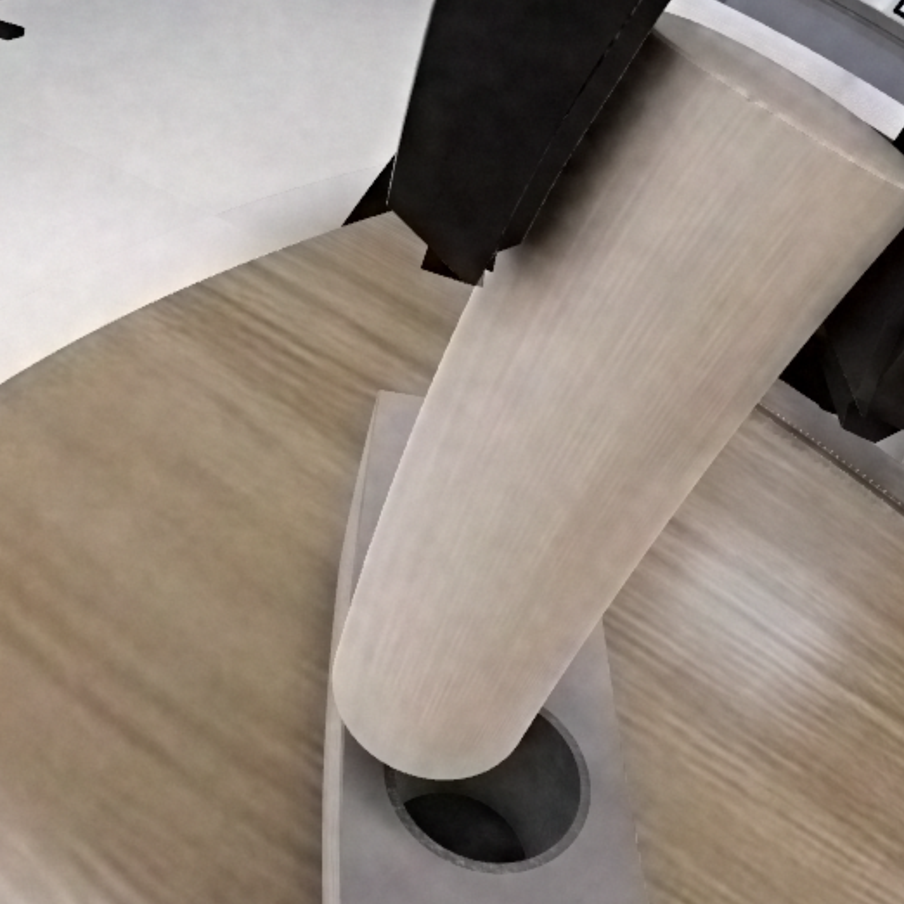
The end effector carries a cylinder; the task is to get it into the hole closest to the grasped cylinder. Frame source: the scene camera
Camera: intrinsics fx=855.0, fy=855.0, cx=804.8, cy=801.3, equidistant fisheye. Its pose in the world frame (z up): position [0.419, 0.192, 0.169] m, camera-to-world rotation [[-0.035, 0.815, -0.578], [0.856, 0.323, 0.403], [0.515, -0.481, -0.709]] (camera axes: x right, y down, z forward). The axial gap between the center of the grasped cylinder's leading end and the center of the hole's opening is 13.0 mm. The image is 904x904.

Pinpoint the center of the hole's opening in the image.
(489, 773)
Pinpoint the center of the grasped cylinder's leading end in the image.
(431, 690)
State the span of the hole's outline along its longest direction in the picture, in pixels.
192 px
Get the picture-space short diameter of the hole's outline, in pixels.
163 px
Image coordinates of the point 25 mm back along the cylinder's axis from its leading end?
(486, 575)
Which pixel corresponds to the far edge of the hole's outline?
(514, 700)
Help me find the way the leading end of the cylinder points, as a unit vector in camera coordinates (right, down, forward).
[-0.58, 0.46, 0.67]
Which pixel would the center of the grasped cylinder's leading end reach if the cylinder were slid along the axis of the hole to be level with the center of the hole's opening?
(416, 739)
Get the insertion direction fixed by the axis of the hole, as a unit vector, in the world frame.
[0.00, 0.00, -1.00]
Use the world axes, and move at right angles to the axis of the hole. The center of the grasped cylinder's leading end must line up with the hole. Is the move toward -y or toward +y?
+y
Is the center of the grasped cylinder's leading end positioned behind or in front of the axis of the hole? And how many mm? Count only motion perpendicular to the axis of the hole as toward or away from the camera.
behind, 1 mm
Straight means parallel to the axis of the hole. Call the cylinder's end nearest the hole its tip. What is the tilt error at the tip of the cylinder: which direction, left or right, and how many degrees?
Left, 4°
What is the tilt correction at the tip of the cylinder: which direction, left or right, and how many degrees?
Right, 4°
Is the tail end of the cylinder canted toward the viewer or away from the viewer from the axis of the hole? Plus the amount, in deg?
away, 1°
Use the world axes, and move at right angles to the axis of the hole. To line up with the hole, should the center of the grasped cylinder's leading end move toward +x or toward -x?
+x
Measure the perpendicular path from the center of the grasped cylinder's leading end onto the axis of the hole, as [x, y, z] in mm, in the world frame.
[1.3, 12.7, 0.0]
